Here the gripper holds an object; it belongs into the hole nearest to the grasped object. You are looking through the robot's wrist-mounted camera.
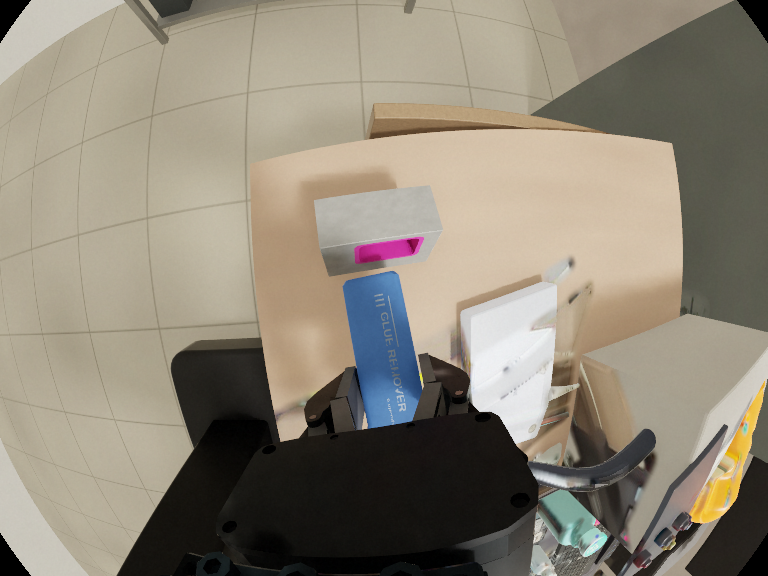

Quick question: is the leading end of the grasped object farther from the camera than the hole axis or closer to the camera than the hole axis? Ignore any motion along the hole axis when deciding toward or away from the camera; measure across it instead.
Farther
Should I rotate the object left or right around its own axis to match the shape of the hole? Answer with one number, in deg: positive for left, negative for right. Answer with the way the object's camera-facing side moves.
-10
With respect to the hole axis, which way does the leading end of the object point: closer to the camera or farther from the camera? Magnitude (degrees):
Closer, 1 degree
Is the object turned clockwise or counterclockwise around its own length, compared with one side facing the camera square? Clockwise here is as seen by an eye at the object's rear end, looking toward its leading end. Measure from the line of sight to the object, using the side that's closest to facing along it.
Counterclockwise
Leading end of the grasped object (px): (371, 279)
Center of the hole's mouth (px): (388, 250)
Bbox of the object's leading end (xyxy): [342, 269, 398, 289]
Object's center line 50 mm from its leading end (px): (386, 358)
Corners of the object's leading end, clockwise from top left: (342, 280), (396, 269), (398, 279), (350, 289)
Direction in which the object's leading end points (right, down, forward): [-0.19, -0.95, 0.24]
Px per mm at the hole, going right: 1.6
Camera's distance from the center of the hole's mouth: 20.0 cm
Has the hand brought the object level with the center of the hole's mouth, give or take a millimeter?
No
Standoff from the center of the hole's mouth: 15.5 mm
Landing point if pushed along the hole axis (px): (367, 257)
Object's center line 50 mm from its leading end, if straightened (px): (386, 358)
